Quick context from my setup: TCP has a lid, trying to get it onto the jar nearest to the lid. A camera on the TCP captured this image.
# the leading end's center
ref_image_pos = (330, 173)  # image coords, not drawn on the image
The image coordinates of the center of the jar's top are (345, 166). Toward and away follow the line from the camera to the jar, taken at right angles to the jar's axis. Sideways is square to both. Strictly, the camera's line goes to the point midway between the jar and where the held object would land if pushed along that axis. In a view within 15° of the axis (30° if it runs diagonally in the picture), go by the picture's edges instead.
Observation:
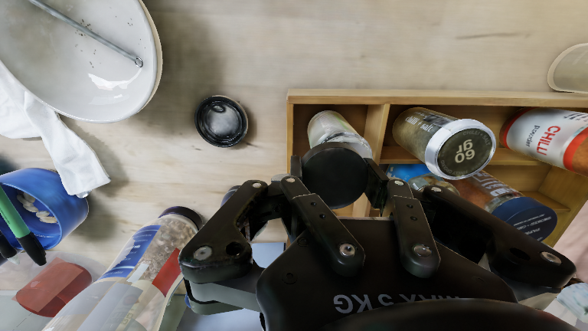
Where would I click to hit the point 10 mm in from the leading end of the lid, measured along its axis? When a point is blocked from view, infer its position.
(333, 179)
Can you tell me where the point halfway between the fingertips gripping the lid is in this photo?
(328, 166)
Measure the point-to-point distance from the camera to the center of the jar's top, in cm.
17.1 cm
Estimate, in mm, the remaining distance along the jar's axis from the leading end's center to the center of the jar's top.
6.0 mm
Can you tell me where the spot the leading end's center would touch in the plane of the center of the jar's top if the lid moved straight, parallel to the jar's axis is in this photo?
(329, 169)
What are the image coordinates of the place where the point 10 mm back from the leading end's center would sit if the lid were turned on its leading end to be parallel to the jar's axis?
(333, 179)
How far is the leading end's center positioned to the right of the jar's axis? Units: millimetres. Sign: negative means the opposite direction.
-12.1
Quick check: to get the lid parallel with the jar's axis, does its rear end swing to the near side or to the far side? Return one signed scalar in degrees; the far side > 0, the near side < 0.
0
